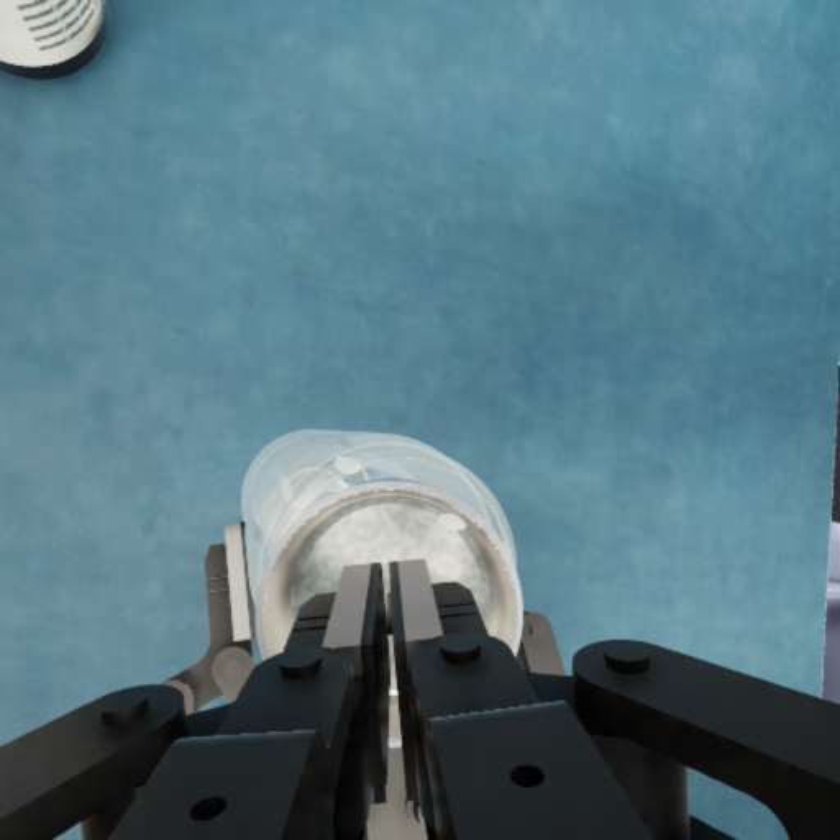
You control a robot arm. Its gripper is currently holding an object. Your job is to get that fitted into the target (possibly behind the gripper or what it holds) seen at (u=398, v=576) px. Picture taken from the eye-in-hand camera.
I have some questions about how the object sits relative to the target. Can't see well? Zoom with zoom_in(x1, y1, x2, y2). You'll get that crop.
zoom_in(140, 310, 550, 720)
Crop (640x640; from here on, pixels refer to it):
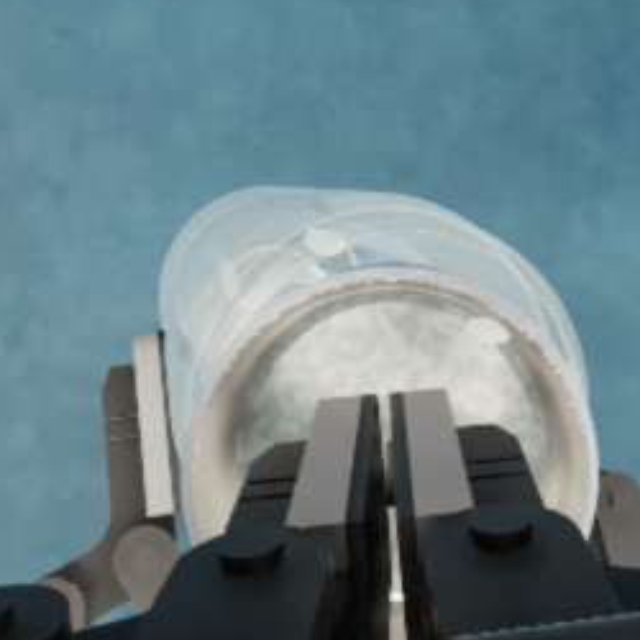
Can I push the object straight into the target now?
No. Tilt the object's back end 14.1° right, pivoting on its leading end. Shift the object 4 mm right. Then slide it straight in.
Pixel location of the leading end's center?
[393, 427]
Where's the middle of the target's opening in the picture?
[403, 416]
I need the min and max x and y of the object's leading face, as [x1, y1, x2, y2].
[226, 262, 557, 590]
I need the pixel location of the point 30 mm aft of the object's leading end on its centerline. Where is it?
[390, 500]
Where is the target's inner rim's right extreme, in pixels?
[569, 404]
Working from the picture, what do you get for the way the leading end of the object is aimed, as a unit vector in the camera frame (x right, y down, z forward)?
[-0.03, -0.02, 1.00]
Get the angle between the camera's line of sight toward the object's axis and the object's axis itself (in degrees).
15.6°
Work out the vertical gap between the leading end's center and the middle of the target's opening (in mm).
8 mm
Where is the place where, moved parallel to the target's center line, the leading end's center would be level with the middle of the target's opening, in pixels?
[380, 413]
